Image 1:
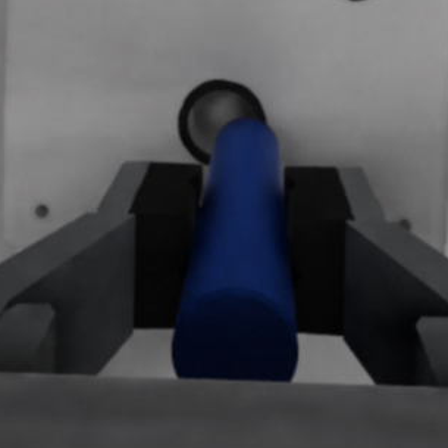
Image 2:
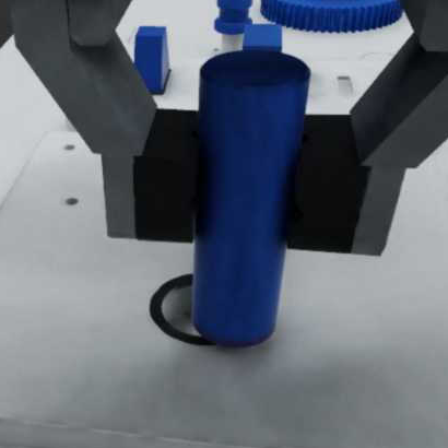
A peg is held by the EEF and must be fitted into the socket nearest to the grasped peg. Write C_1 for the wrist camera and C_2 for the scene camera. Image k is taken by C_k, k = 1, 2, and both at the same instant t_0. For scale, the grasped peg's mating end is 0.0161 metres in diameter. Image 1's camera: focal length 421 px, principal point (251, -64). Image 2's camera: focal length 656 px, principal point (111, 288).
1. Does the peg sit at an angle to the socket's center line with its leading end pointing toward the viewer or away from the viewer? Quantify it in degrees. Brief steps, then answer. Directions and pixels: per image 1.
If it were straight, the peg would be seen about 28° from end-on
It's seen about 27° from end-on
Its back end leans 28 - 27 = 1° toward the viewer, so its leading end points away from the viewer
=> away, 1°

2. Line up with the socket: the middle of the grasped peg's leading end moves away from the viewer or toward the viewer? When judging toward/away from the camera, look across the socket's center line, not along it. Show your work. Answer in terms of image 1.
Image 1: leading end at (246, 149), socket at (222, 124)
Image 2: leading end at (233, 321), socket at (203, 307)
Let g be the gap along the axis, d the offset away from image 1's camera, and s the offset to the right in image 1
s ≈ 6.6 mm
In image 1 it looks 4.3 mm out along the axis: 0.43 g + 0.9 d - 0.06 s = 4.3
In image 2 it looks -2.4 mm out along the axis: 0.76 g - 0.64 d - 0.1 s = -2.4
Solving: g = 1.5 mm, d = 4.5 mm
=> toward

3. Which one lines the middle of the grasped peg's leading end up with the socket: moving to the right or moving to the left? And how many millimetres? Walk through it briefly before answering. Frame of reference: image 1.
Leading end at (246, 149), socket at (222, 124)
Gap along the axis ≈ 1.5 mm
Pushed straight in, it lands at (246, 145)
Its miss has a component of 26.6 px to the right
Scale that way ≈ 4.04 px/mm
Offset = 26.6 / 4.04 = 6.6 mm
=> left, 6.6 mm
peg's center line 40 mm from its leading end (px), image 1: (239, 285)
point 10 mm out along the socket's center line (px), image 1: (218, 145)
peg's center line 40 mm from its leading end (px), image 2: (250, 128)
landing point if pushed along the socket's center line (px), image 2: (232, 326)
